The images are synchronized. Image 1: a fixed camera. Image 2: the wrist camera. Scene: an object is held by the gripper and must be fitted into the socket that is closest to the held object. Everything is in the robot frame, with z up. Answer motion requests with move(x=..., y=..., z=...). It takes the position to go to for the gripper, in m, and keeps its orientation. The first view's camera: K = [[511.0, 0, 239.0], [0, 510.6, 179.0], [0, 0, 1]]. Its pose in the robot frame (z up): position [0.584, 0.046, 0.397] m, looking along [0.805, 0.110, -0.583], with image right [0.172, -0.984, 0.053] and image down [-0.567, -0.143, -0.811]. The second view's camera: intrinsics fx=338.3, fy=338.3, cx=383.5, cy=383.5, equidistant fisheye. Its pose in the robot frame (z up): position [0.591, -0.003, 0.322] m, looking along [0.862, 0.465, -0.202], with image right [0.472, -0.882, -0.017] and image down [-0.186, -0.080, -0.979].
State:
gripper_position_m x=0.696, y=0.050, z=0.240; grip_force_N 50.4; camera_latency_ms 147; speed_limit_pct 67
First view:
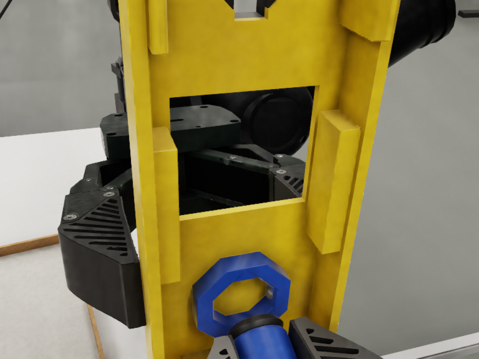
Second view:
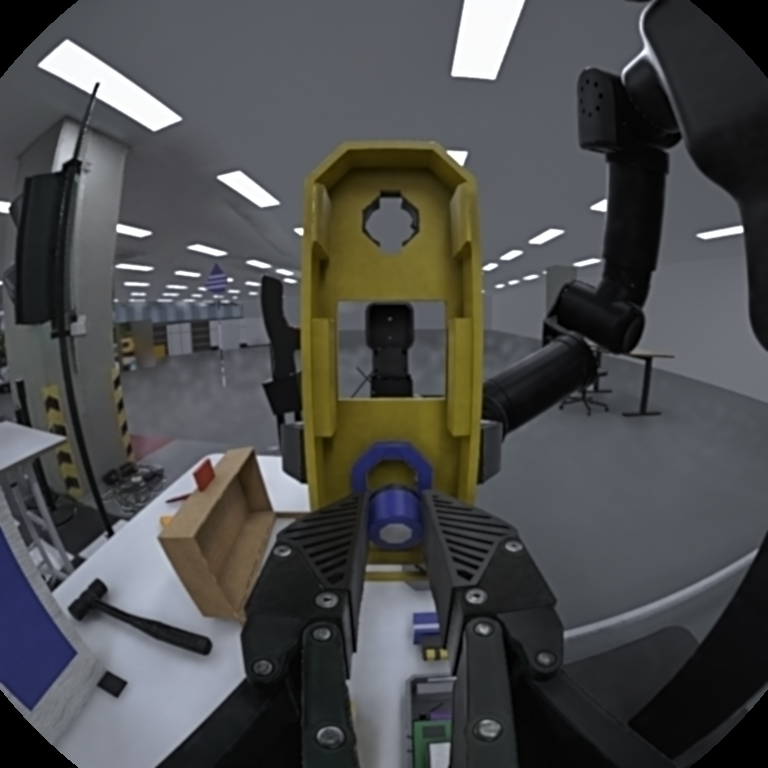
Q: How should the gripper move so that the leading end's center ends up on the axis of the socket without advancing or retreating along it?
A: move(x=0.696, y=0.051, z=0.244)
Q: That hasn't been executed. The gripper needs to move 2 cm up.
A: move(x=0.696, y=0.050, z=0.260)
